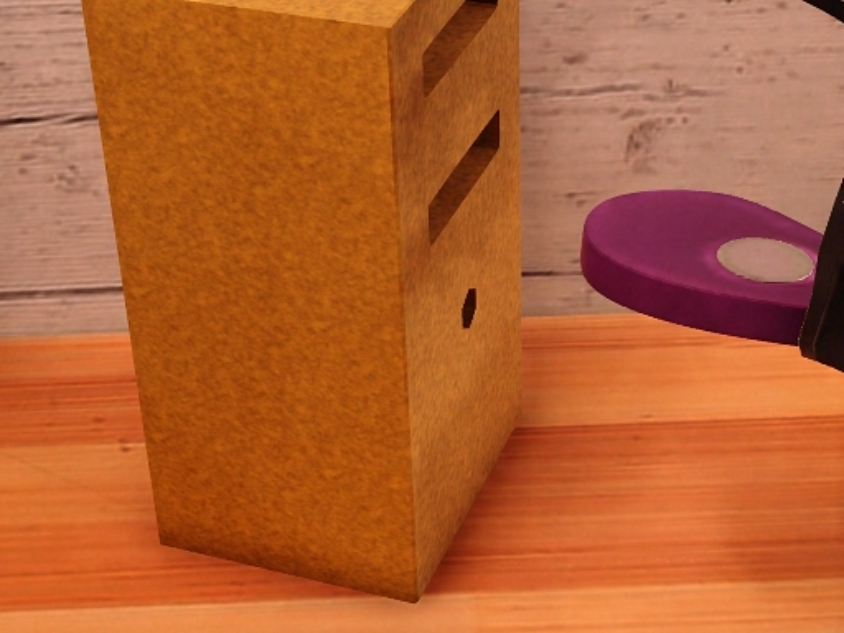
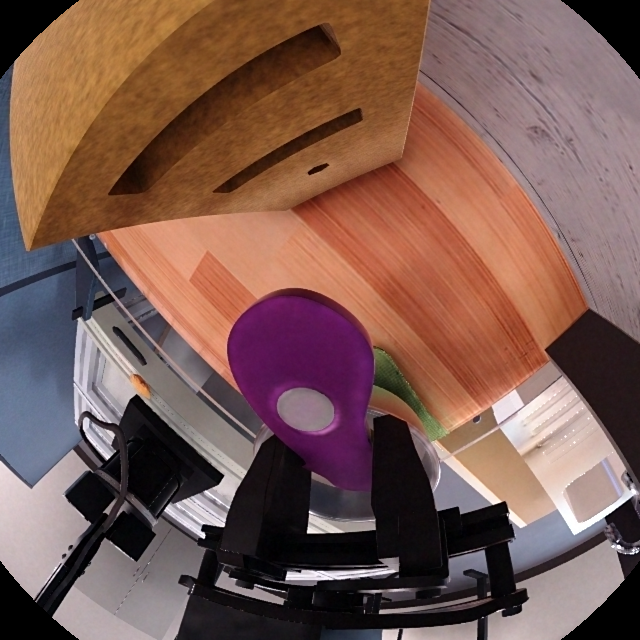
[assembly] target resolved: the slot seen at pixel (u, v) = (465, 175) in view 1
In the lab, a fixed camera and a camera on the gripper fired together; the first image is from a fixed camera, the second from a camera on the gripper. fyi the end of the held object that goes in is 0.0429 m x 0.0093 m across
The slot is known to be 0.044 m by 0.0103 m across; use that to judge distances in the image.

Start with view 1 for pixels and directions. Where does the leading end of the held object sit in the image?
(586, 231)
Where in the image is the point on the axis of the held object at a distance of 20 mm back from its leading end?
(685, 252)
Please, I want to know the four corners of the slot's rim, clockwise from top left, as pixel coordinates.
(499, 106), (499, 148), (429, 249), (427, 205)
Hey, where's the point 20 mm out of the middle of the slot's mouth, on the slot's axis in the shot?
(556, 189)
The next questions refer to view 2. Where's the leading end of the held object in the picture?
(265, 296)
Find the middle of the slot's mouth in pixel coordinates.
(284, 152)
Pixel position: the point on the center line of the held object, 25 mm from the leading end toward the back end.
(304, 371)
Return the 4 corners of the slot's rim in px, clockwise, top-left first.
(210, 192), (360, 106), (364, 120), (229, 193)
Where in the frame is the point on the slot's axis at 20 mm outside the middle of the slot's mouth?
(317, 218)
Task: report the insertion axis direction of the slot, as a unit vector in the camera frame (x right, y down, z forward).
[-0.42, -0.87, -0.25]
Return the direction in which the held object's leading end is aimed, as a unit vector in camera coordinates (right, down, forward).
[-0.40, -0.87, -0.30]
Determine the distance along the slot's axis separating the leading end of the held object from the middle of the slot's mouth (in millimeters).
32.6 mm
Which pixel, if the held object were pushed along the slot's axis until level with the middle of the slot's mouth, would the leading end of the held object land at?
(215, 190)
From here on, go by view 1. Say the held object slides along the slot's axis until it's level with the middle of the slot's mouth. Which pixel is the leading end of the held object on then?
(430, 205)
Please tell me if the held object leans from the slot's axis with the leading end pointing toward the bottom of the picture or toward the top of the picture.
up
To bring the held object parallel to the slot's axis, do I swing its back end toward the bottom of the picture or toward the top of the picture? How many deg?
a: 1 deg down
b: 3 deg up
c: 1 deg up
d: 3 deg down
b
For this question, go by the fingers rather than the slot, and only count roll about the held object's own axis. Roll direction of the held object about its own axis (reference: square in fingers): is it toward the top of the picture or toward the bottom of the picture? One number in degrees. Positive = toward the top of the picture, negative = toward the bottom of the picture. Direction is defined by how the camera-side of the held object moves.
3
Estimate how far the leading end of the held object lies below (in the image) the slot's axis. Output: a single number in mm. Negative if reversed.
7.2
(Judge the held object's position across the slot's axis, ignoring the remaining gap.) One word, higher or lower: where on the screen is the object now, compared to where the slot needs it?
lower
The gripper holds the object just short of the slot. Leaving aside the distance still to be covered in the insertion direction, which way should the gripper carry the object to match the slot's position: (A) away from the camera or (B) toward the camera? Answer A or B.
A
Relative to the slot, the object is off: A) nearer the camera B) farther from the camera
A
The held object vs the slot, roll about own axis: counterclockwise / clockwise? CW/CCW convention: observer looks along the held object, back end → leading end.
clockwise
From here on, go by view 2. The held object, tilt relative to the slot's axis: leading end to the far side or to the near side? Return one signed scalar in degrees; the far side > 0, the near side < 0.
-3
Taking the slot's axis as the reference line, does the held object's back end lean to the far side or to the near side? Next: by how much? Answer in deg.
far side, 3 deg
